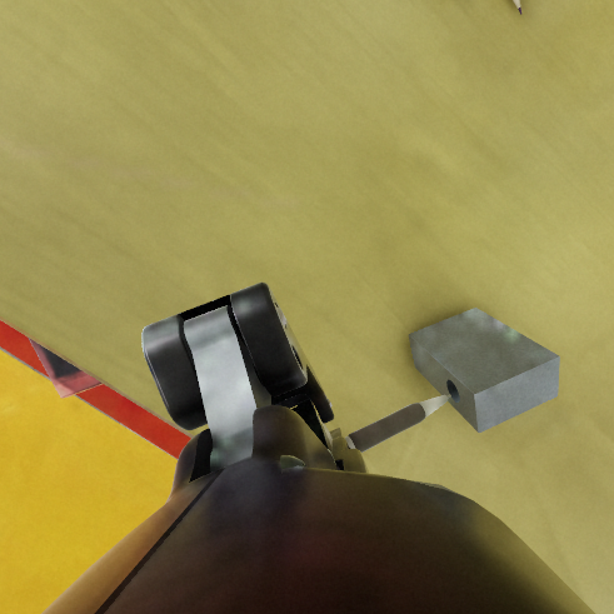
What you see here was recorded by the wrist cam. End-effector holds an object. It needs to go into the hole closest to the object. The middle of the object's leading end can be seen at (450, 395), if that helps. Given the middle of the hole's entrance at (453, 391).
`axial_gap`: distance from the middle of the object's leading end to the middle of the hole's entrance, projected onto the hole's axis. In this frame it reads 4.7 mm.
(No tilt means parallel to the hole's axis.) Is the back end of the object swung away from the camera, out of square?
No
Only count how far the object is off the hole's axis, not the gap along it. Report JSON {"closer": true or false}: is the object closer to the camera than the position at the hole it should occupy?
{"closer": true}
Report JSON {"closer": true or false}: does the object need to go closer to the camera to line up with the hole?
{"closer": false}
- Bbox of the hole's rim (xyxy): [446, 379, 459, 403]
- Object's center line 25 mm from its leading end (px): (409, 416)
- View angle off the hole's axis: 70.4°
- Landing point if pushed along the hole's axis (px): (458, 392)
